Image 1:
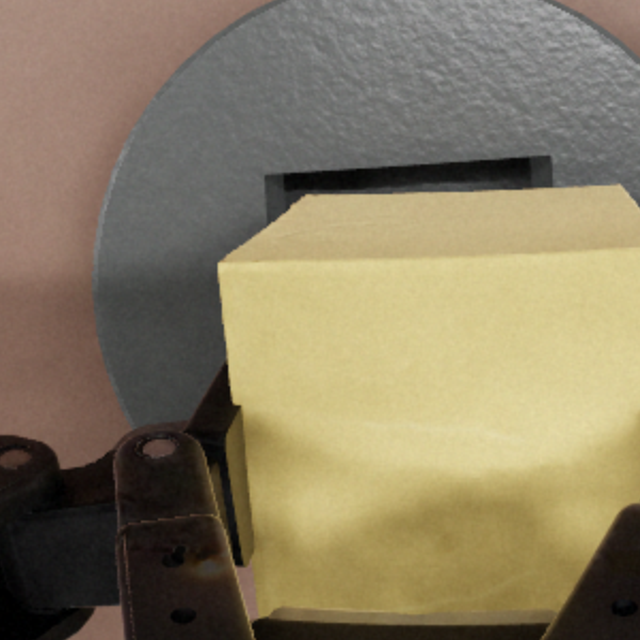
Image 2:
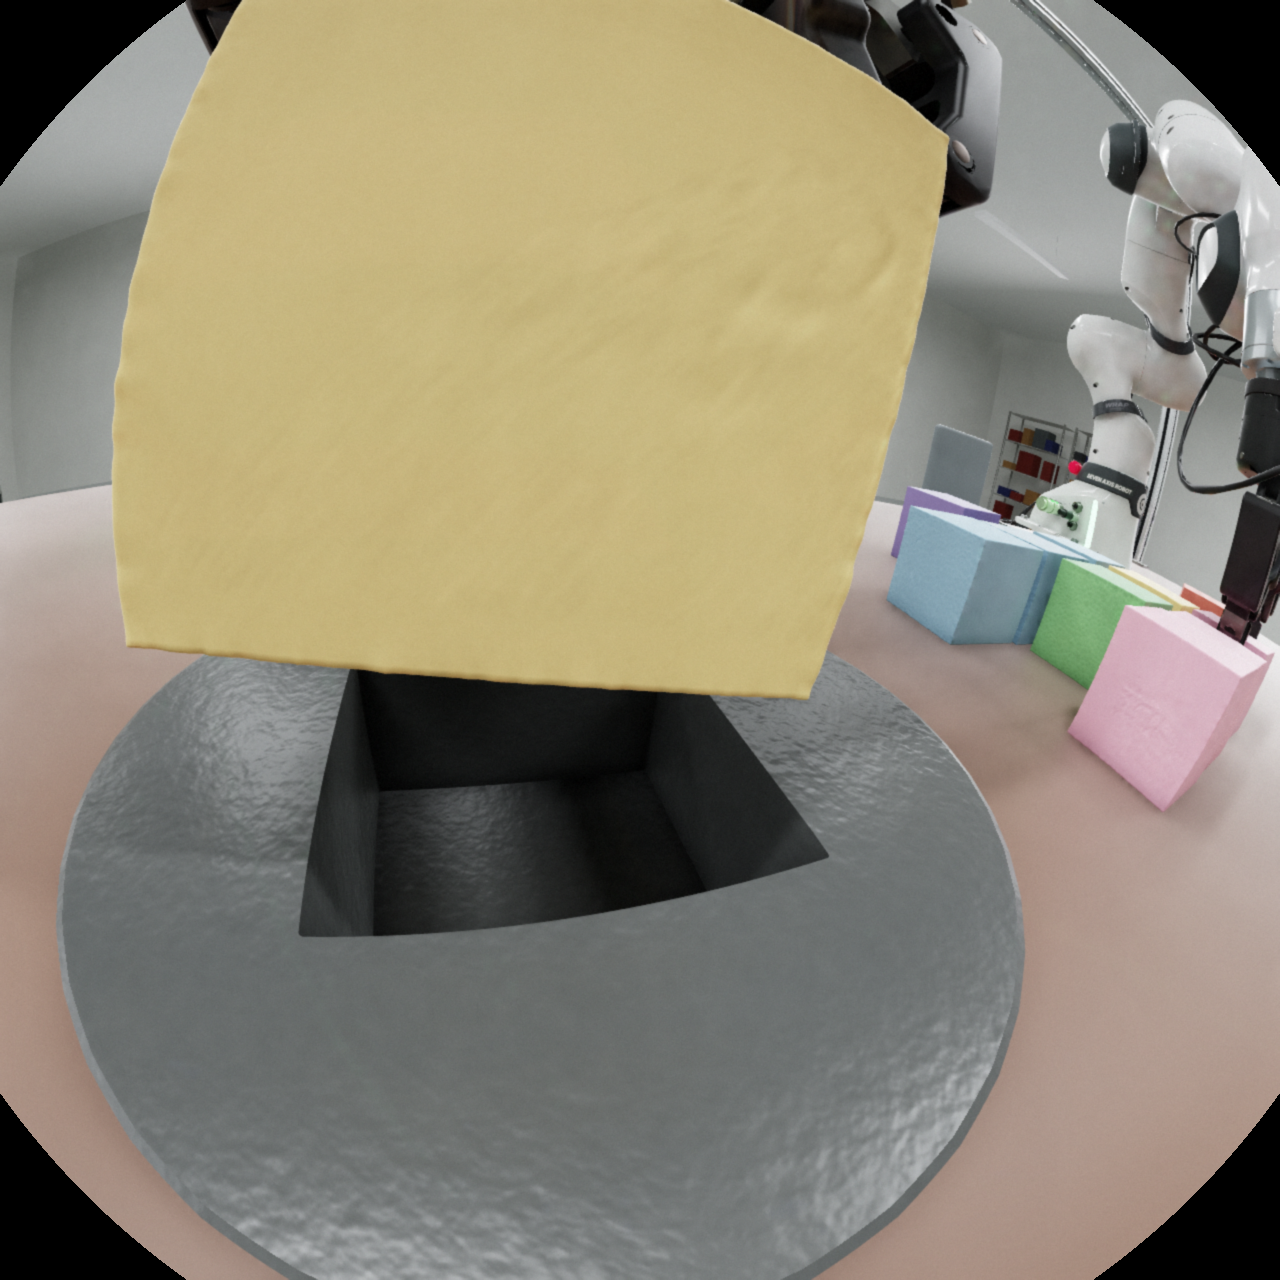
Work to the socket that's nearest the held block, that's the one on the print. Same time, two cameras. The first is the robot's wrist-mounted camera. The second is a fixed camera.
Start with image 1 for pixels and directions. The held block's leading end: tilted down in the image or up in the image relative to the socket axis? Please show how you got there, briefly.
Leading end at [468, 338]
50 mm back along its center line: [452, 440]
If it were straight, that would be at [493, 424]
The difference has a component of 16.2 px down in the image
At about 6.14 px/mm, that's 16.2 / 6.14 = 2.6 mm
Its back end leans asin(2.6 / 50) = 3° that way, so its leading end points up in the image
Final answer: Up
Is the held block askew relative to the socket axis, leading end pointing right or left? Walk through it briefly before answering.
Leading end at [468, 338]
50 mm back along its center line: [452, 440]
If it were straight, that would be at [493, 424]
The difference has a component of 40.7 px left
At about 6.74 px/mm, that's 40.7 / 6.74 = 6.0 mm
Its back end leans asin(6.0 / 50) = 7° that way, so its leading end points right
Final answer: Right
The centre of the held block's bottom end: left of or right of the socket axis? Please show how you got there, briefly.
Leading end at [468, 338], socket at [416, 303]
Gap along the axis ≈ 26.6 mm
Pushed straight in, it lands at [459, 308]
Its miss has a component of 42.2 px right
Scale that way ≈ 4.47 px/mm
Offset = 42.2 / 4.47 = 9.4 mm
Final answer: Right
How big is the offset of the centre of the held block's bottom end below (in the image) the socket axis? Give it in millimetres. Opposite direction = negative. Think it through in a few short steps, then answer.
Leading end at [468, 338], socket at [416, 303]
Gap along the axis ≈ 26.6 mm
Pushed straight in, it lands at [459, 308]
Its miss has a component of 5.7 px down in the image
Scale that way ≈ 4.29 px/mm
Offset = 5.7 / 4.29 = 1.3 mm
Final answer: 1.3
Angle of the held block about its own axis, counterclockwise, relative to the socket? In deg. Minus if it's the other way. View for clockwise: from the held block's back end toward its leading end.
-1
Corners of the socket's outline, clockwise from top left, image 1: [262, 173], [551, 154], [565, 419], [287, 439]
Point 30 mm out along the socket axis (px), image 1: [420, 337]
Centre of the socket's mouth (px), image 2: [541, 742]
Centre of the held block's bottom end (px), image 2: [474, 569]
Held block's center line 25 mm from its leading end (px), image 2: [510, 371]
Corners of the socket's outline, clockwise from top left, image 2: [355, 651], [667, 640], [834, 858], [297, 936]
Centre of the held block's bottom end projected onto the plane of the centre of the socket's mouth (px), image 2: [478, 738]
